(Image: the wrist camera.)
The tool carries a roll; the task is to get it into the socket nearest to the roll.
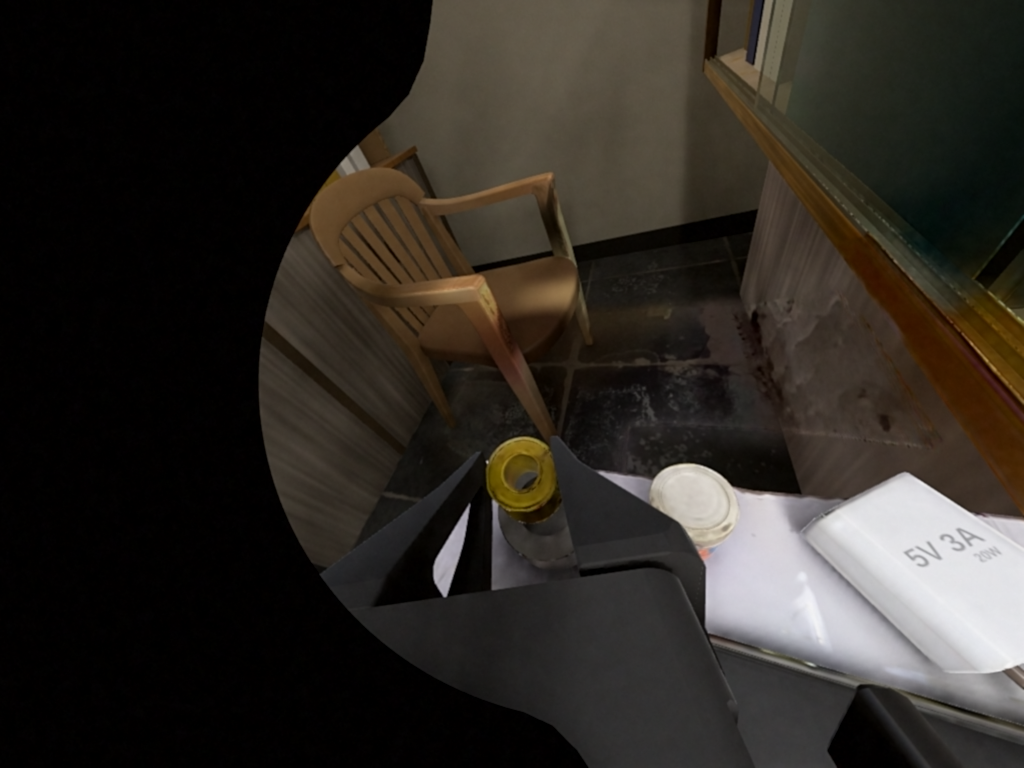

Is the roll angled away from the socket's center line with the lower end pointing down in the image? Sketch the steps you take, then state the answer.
Lower end at [530, 487]
20 mm back along its center line: [520, 471]
If it were straight, that would be at [516, 467]
The difference has a component of 5.2 px down in the image
At about 2.21 px/mm, that's 5.2 / 2.21 = 2.4 mm
Its tail end leans asin(2.4 / 20) = 7° that way, so its lower end points up in the image
=> No
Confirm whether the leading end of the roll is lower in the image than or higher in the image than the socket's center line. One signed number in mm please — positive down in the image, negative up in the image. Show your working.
Lower end at [530, 487], socket at [545, 503]
Gap along the axis ≈ 27.1 mm
Pushed straight in, it lands at [544, 508]
Its miss has a component of 5.3 px down in the image
Scale that way ≈ 1.9 px/mm
Offset = 5.3 / 1.9 = 2.8 mm
=> 2.8
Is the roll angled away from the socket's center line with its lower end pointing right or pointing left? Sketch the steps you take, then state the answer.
Lower end at [530, 487]
20 mm back along its center line: [520, 471]
If it were straight, that would be at [516, 467]
The difference has a component of 3.3 px right
At about 2.32 px/mm, that's 3.3 / 2.32 = 1.4 mm
Its tail end leans asin(1.4 / 20) = 4° that way, so its lower end points left
=> Left
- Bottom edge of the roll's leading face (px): [532, 523]
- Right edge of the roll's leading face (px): [564, 482]
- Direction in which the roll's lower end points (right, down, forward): [0.25, 0.58, 0.78]
